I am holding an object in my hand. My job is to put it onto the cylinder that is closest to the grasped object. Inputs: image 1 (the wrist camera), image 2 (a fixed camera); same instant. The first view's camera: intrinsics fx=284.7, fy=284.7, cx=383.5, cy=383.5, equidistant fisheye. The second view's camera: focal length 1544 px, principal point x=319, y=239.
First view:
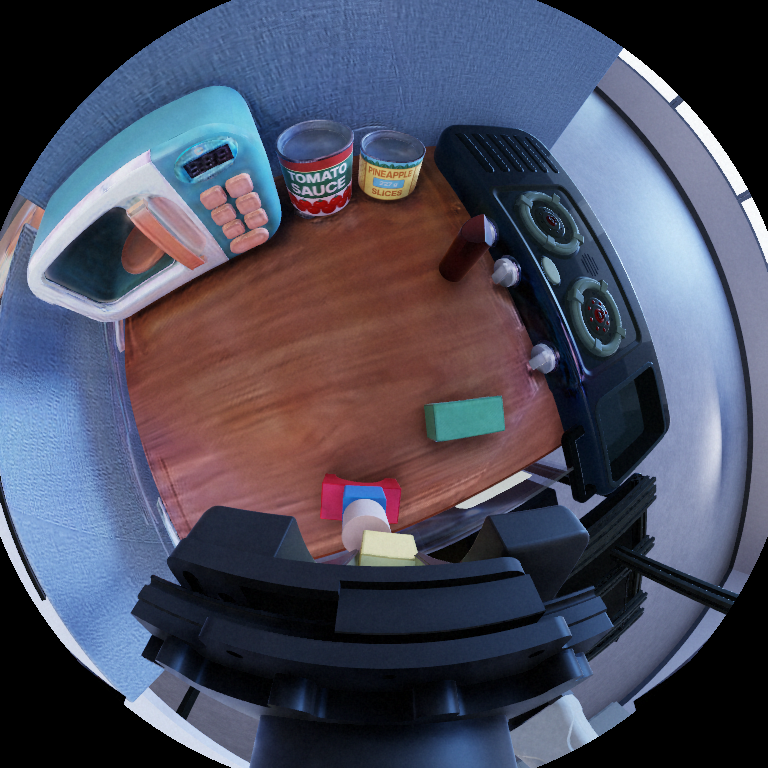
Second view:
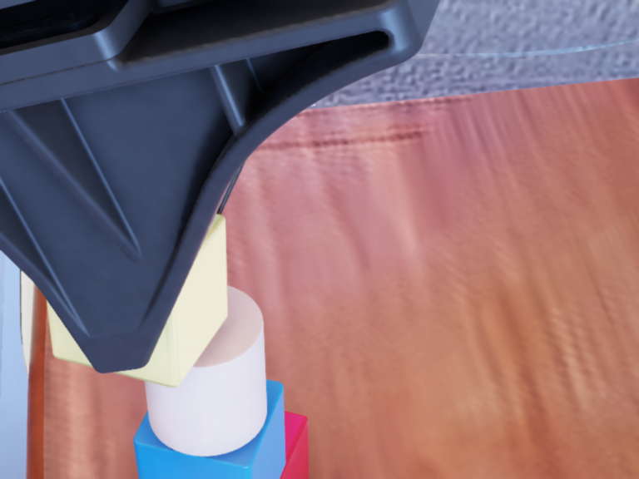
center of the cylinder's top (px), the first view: x=366, y=537
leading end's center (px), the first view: x=384, y=554
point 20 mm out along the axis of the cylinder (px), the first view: x=368, y=554
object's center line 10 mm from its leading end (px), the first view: x=384, y=563
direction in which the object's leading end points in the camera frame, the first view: [0.00, 0.07, 1.00]
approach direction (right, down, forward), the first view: [-0.11, 0.08, 0.99]
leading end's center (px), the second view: x=142, y=336
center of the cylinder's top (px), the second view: x=201, y=323
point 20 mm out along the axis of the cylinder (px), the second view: x=195, y=257
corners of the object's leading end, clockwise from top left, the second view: x=109, y=286, x=230, y=315, x=177, y=391, x=50, y=359
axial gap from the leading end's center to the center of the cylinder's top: 3.0 mm
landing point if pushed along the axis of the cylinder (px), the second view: x=143, y=346
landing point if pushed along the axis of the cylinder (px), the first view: x=384, y=552

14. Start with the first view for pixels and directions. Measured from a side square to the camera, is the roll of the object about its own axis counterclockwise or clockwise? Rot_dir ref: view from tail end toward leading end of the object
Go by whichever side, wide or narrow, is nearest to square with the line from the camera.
clockwise

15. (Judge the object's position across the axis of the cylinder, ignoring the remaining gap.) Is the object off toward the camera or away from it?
away

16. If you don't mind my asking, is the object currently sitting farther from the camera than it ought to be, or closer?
farther

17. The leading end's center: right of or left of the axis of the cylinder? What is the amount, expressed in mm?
right, 8.3 mm

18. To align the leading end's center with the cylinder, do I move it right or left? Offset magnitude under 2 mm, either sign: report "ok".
left

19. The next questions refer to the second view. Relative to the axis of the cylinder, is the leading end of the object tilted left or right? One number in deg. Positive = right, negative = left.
-2

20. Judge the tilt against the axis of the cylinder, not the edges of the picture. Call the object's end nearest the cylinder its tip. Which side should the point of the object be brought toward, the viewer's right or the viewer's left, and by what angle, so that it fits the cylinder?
The viewer's right, 2°
